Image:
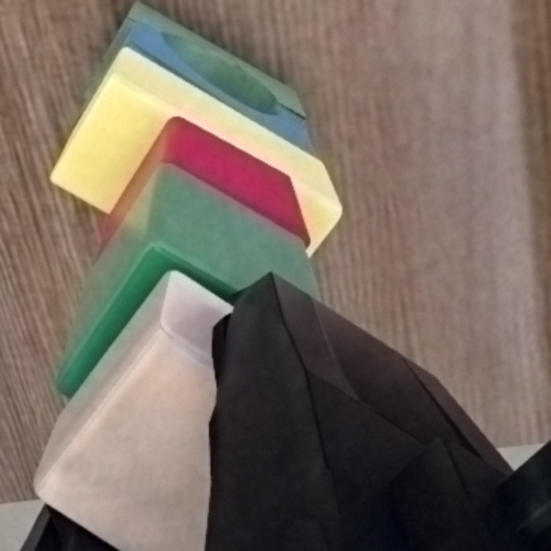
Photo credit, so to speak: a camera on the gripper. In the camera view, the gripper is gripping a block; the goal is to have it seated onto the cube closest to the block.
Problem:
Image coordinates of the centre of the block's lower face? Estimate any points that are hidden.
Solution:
(206, 401)
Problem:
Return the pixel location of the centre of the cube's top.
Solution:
(189, 370)
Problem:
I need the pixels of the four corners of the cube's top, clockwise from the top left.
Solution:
(151, 238), (342, 346), (223, 486), (47, 392)
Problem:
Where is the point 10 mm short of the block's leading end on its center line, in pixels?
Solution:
(200, 455)
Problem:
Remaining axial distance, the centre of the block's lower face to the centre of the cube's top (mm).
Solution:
3.0 mm
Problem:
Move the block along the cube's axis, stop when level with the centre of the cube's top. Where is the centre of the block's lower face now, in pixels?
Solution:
(206, 386)
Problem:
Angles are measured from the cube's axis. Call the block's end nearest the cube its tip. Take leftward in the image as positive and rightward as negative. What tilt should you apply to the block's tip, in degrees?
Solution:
4°
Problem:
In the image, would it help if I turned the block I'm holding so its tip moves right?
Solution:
No
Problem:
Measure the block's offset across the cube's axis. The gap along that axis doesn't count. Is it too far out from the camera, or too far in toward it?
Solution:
Too far out from the camera, 2.6 mm.
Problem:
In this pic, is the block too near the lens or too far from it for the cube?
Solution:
Too far
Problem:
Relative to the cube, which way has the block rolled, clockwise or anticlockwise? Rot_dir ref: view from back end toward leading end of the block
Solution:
Clockwise
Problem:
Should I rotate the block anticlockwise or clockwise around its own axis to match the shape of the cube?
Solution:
Anticlockwise
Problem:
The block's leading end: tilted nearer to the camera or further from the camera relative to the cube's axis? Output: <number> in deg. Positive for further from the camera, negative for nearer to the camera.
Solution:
4
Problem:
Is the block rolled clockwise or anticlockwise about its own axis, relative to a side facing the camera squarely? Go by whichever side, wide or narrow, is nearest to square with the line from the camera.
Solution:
Clockwise
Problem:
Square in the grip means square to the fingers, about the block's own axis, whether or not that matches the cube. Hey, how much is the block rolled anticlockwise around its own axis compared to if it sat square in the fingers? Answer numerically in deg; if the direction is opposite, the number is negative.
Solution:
1
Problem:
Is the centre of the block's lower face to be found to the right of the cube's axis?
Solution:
Yes
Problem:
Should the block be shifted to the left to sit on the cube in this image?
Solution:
Yes
